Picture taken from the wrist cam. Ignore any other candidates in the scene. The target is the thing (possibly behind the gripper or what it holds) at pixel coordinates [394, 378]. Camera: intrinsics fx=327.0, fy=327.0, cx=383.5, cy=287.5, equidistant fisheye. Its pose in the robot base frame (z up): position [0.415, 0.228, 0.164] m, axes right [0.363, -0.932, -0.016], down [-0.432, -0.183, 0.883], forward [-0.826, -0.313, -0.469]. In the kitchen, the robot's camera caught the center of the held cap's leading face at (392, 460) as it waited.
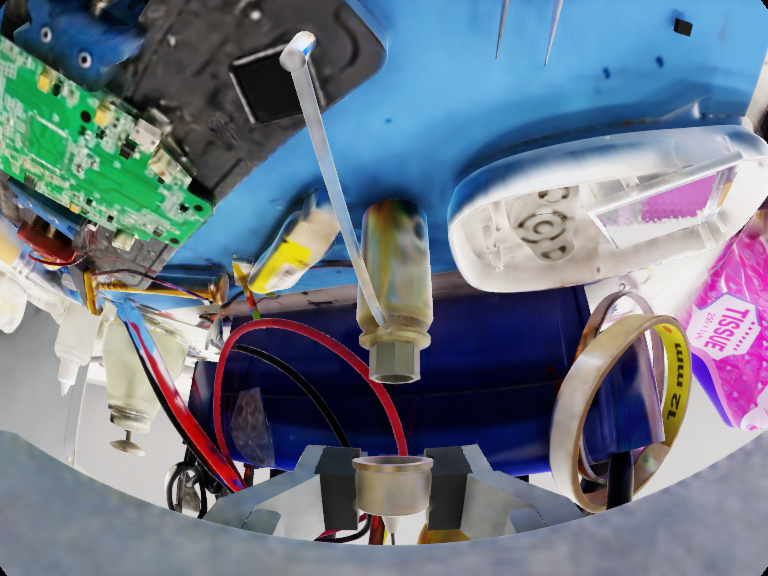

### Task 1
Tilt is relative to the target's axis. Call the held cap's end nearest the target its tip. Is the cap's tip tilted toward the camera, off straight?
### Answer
Yes.
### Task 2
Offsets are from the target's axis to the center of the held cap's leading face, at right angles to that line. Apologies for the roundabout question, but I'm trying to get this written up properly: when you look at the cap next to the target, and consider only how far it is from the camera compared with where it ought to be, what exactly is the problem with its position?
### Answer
It's too close to the camera
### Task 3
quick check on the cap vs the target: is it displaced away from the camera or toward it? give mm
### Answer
toward the camera, 4 mm
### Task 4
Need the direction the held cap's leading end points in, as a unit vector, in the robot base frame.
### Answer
[0.08, 0.04, -1.00]
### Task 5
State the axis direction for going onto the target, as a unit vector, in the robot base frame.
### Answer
[0.00, 0.00, -1.00]
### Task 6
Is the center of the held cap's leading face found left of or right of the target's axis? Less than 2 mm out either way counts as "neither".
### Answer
neither
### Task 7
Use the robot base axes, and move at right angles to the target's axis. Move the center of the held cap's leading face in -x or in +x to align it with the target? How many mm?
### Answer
3 mm -x
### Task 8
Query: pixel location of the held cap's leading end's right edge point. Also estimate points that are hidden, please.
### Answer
(432, 459)
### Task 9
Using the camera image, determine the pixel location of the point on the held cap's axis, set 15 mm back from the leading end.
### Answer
(392, 516)
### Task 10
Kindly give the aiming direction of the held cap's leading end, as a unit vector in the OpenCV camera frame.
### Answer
[0.00, -0.92, 0.39]
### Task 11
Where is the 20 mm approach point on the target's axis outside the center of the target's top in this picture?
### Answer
(393, 452)
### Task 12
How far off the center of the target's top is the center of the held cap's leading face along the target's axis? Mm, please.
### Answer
22 mm
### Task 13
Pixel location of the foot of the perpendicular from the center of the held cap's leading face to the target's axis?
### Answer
(393, 459)
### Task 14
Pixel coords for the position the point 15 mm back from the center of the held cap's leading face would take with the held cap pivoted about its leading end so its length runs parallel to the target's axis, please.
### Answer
(391, 517)
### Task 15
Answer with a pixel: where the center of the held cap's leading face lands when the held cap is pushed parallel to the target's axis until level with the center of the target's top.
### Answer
(393, 375)
